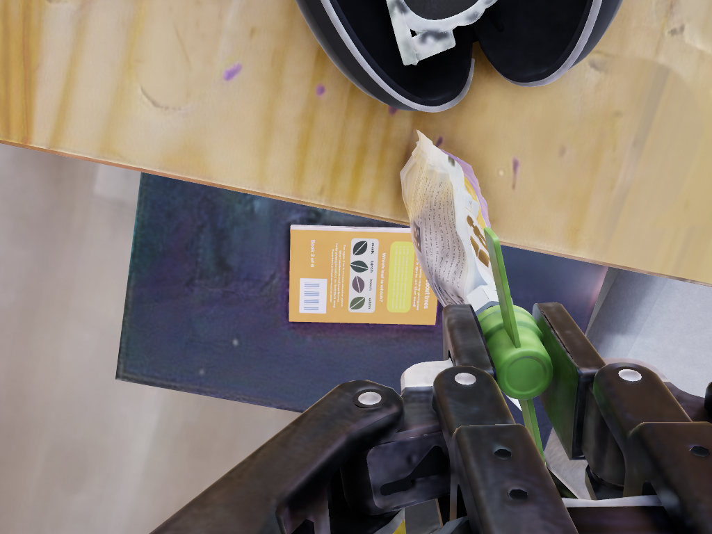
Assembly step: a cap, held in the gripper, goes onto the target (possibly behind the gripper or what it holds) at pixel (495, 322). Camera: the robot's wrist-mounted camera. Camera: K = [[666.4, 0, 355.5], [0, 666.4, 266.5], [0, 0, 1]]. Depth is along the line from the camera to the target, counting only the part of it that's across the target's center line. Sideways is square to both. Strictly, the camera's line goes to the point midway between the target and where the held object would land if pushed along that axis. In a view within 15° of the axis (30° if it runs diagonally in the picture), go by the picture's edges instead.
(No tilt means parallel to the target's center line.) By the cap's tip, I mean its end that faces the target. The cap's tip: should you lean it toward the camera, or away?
away

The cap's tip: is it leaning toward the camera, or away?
toward

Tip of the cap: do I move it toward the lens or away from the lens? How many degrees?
Away from the lens, 3°
